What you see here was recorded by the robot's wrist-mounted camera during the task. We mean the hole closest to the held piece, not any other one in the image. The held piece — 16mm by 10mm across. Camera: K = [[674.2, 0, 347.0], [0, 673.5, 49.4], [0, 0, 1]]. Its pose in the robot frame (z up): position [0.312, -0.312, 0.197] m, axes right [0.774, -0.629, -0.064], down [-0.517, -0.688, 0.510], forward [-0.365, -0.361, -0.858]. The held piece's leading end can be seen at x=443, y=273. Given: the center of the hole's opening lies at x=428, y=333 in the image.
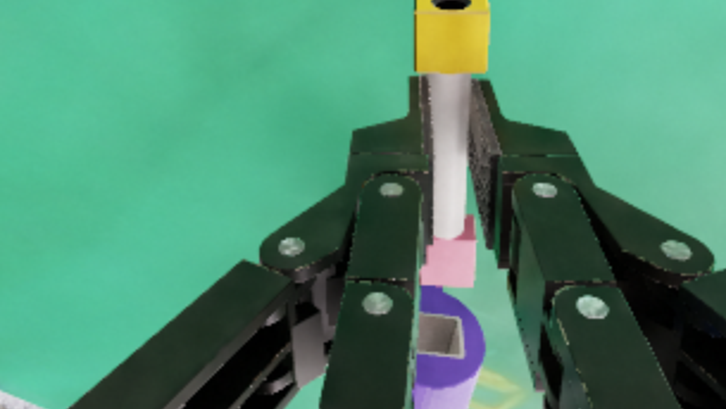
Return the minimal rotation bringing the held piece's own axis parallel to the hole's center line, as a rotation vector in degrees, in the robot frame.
[1, -1, -9]
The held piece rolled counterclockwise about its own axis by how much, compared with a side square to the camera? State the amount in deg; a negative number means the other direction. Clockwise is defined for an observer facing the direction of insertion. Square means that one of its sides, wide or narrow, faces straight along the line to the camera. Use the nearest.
+2
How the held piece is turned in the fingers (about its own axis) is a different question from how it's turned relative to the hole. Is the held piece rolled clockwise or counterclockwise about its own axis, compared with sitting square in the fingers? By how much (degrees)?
2° clockwise
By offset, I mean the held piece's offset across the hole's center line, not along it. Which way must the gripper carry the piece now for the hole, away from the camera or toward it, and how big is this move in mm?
Toward the camera, 2.3 mm.
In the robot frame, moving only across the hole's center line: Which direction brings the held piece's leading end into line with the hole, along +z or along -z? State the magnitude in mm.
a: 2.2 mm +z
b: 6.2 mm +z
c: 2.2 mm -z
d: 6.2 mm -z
a
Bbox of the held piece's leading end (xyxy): [414, 258, 473, 289]
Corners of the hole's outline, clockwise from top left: x=397, y=311, x=457, y=319, x=460, y=355, x=397, y=348
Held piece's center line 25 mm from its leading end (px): x=445, y=205
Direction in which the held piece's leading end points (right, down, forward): [0.05, 0.87, 0.49]
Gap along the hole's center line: 23.3 mm
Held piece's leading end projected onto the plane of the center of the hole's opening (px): x=429, y=326
